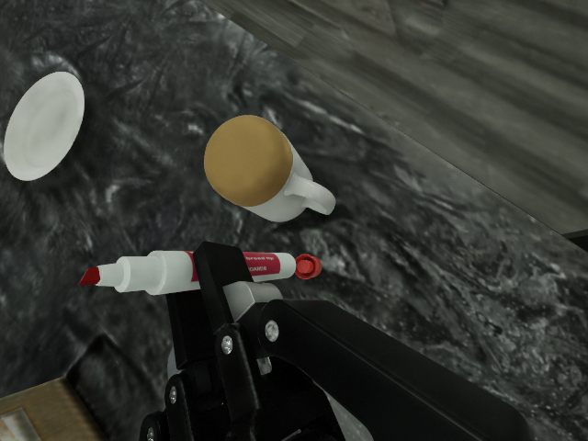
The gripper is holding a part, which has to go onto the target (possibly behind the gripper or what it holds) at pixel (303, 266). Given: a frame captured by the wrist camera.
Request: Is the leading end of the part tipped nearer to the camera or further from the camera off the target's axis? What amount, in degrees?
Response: Nearer, 14°
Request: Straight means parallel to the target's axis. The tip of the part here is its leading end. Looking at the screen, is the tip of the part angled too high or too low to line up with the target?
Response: Too high
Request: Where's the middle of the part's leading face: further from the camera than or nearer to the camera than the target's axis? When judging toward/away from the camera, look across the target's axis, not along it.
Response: Further
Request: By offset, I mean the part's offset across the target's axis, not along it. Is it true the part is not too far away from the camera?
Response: No
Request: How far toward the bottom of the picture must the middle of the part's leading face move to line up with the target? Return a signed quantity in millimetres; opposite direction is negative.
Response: 0.4
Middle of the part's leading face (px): [286, 265]
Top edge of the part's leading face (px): [286, 253]
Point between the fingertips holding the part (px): [202, 267]
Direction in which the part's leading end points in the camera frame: [0.53, 0.12, 0.84]
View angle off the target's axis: 16°
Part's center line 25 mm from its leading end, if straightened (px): [272, 265]
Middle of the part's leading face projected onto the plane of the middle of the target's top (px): [292, 265]
